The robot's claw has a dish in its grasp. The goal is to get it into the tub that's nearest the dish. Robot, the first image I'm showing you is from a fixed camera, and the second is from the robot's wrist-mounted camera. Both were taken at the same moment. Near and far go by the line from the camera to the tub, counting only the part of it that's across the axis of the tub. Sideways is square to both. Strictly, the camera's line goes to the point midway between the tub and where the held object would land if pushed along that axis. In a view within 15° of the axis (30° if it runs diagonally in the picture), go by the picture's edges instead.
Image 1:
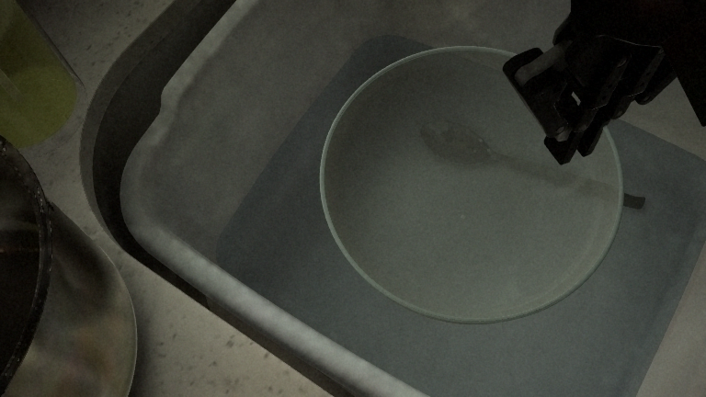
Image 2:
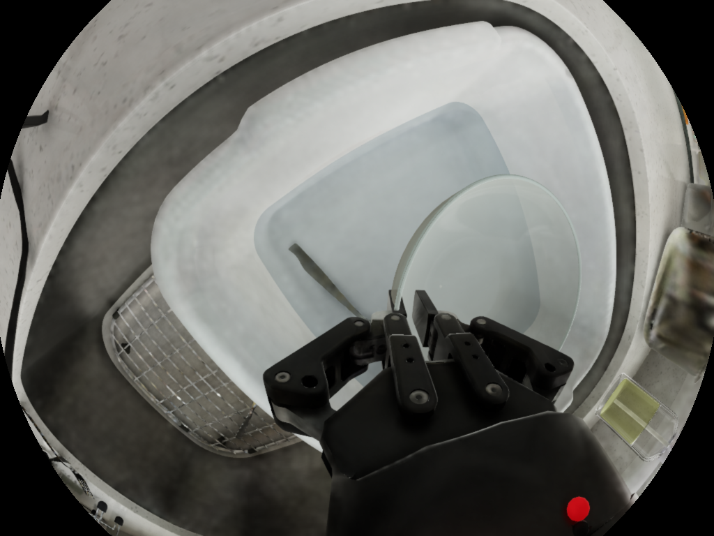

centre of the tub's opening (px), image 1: (461, 212)
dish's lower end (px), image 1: (459, 212)
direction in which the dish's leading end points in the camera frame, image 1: [0.05, 0.38, 0.93]
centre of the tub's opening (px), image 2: (446, 289)
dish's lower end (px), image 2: (467, 288)
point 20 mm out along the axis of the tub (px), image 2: (456, 296)
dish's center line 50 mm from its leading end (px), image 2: (501, 303)
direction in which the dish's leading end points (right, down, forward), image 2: [-0.15, -0.17, 0.97]
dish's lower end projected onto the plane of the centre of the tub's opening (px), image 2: (453, 279)
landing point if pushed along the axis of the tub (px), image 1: (459, 227)
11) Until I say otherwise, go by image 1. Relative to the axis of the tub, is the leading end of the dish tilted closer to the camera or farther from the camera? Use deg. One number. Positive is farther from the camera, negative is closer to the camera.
+5.7
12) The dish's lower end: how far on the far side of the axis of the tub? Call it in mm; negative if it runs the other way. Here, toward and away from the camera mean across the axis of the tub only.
-12.6
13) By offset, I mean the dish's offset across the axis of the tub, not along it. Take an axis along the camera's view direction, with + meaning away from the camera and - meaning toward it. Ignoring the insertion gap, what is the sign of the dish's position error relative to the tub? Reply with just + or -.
-
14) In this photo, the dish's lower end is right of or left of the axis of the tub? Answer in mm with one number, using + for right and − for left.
-0.8
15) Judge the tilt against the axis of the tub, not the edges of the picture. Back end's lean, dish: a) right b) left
a
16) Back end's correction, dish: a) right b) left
b
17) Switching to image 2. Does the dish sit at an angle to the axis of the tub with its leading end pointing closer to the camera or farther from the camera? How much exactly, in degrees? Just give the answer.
farther, 4.5°
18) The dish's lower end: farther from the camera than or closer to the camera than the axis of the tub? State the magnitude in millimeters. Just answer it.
farther, 0.4 mm
